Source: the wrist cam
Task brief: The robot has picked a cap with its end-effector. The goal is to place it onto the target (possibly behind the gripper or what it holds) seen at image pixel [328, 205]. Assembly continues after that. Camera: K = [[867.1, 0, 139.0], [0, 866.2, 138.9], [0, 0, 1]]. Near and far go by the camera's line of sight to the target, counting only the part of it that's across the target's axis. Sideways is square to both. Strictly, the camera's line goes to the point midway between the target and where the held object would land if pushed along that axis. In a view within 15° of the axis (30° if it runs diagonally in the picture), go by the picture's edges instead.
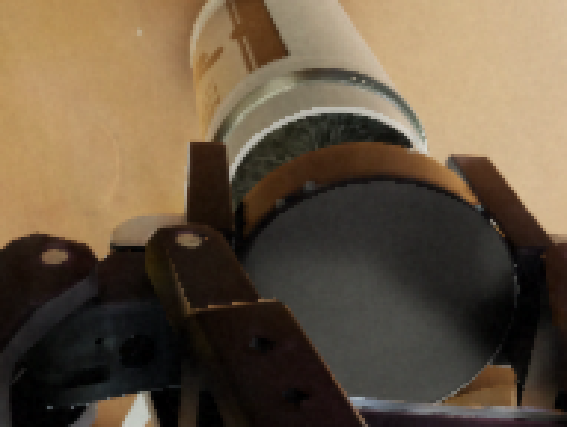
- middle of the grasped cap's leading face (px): (352,265)
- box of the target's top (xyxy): [219, 106, 437, 293]
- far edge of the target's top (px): (359,288)
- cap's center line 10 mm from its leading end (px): (365,299)
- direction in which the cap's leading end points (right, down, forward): [0.04, -0.39, 0.92]
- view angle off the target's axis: 32°
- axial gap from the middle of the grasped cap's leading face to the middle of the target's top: 18.9 mm
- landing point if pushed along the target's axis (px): (331,207)
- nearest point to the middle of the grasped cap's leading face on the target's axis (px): (349,263)
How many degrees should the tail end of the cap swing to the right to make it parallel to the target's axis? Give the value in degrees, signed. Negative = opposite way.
0
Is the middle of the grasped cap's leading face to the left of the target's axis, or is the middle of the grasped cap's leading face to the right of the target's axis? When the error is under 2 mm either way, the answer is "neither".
neither
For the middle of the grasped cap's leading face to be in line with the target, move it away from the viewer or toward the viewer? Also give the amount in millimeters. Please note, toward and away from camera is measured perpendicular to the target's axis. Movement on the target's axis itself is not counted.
0.7 mm toward
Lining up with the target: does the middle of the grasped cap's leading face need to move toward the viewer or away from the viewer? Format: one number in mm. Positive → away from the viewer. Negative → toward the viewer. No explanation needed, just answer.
-0.7
